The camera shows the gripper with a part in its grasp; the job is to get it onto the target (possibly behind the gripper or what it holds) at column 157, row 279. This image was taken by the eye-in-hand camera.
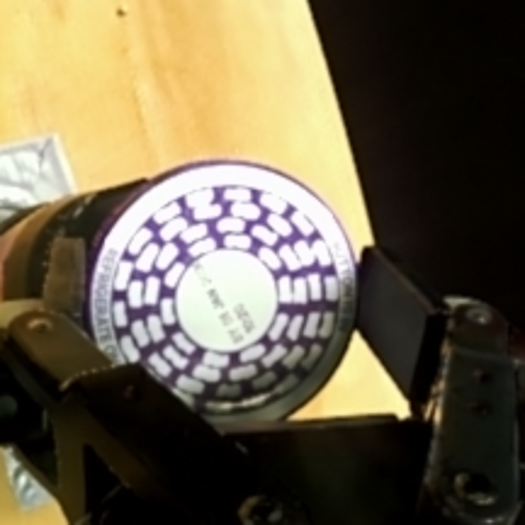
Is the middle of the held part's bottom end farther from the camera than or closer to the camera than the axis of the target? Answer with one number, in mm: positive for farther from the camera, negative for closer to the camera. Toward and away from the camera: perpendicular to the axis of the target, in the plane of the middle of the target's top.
-3.2
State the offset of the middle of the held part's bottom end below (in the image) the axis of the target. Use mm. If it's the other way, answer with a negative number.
9.2
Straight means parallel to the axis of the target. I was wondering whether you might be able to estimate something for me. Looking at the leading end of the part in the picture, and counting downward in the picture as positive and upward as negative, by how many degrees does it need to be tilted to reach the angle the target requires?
+7°
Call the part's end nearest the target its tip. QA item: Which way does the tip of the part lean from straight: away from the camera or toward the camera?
The tip leans 25° away from the camera.
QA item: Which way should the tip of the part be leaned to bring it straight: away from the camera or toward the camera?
The tip should be leaned 25° toward the camera.
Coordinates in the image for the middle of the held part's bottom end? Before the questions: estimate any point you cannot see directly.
(220, 297)
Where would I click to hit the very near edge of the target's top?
(61, 304)
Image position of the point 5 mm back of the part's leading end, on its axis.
(225, 299)
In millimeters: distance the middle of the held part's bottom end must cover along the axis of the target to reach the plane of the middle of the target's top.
32.4 mm
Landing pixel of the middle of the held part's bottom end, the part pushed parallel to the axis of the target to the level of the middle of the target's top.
(157, 313)
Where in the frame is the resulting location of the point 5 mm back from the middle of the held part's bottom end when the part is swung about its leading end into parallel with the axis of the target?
(232, 294)
